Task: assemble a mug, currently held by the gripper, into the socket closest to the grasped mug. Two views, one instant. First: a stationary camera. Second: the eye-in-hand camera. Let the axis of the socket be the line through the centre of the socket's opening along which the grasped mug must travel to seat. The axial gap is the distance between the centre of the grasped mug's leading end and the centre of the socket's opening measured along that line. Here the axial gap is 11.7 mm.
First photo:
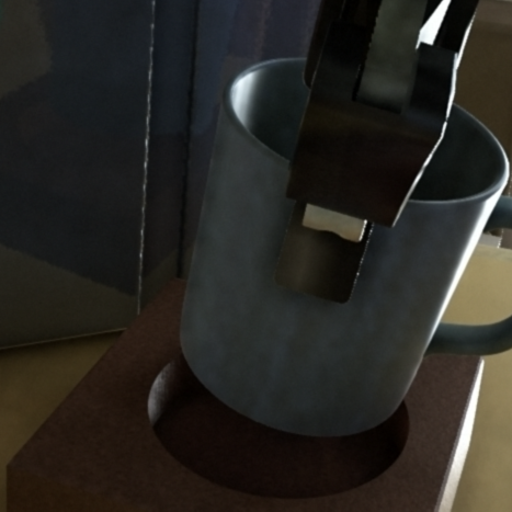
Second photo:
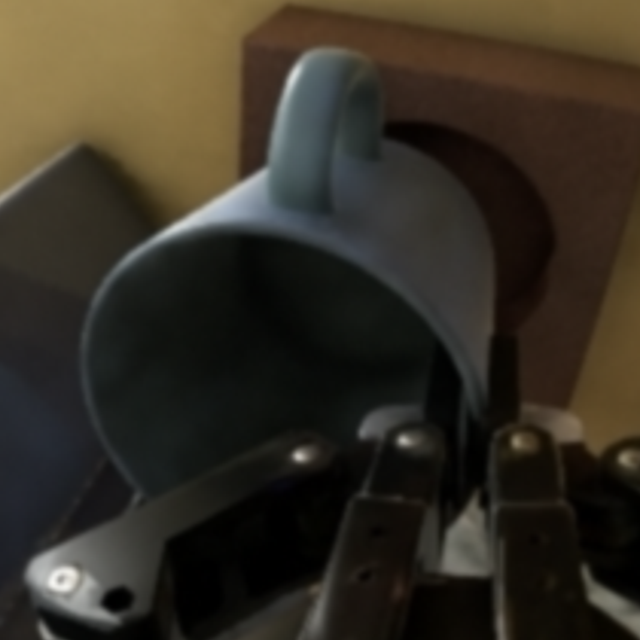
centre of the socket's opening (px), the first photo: (279, 406)
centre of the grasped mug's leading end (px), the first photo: (293, 352)
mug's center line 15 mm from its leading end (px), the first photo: (304, 317)
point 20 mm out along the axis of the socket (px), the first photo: (283, 354)
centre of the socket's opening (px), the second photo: (417, 247)
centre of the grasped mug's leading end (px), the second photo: (363, 260)
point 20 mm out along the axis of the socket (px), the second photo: (404, 283)
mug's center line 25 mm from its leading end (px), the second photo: (343, 295)
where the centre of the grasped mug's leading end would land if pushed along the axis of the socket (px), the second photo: (373, 240)
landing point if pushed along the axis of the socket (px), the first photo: (290, 382)
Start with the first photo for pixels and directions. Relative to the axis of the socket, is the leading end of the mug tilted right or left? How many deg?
9.8° left
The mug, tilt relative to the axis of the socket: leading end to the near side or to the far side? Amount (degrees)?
3.5° to the far side
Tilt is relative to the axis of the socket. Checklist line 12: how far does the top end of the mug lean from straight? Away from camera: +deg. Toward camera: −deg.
-3.5°
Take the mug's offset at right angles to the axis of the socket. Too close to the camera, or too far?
Too far.
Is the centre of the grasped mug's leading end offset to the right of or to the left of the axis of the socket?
right
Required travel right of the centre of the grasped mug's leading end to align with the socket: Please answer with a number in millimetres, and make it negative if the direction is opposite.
-2.9
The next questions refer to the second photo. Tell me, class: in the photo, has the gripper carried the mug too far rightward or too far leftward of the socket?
It has carried it too far leftward.
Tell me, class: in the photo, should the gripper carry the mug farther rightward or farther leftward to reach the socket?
It should carry it farther rightward.
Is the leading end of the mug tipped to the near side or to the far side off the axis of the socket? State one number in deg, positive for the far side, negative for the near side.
10.3
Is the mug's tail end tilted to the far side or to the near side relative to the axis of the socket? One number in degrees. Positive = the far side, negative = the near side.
-10.3
